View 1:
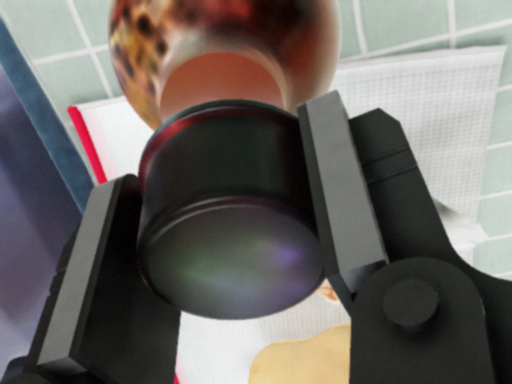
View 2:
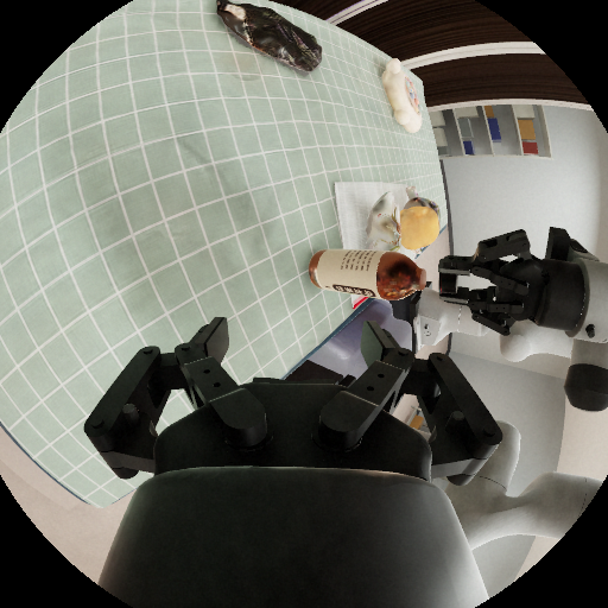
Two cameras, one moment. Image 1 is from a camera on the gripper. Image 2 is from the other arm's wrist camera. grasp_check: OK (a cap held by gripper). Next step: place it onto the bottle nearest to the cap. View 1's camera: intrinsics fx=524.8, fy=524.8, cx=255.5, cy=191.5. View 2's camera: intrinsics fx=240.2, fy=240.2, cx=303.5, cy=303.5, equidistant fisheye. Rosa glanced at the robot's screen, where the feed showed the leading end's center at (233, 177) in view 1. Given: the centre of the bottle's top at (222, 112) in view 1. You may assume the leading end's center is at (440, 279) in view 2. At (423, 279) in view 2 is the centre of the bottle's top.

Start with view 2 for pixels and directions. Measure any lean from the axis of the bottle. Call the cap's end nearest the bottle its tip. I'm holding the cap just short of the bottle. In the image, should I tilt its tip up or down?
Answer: Up
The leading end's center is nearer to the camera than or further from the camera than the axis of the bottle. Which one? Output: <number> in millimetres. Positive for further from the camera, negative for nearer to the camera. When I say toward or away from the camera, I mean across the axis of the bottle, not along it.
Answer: +1
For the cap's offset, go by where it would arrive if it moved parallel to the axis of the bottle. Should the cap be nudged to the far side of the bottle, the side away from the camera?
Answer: No
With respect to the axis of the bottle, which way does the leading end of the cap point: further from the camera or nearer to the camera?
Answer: nearer
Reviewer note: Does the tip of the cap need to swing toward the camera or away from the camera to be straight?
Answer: The tip needs to swing 7° away from the camera.
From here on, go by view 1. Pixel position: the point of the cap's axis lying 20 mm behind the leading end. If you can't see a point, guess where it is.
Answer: (236, 263)
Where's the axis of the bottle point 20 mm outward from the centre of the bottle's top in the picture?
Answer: (219, 163)
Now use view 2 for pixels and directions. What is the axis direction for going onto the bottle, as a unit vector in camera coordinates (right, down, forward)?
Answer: [-0.68, -0.16, 0.72]
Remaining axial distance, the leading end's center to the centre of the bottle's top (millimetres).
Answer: 22 mm
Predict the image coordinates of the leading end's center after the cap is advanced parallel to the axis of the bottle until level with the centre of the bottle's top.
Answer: (423, 277)
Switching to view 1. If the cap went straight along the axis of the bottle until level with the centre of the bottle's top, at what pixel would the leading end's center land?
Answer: (234, 119)
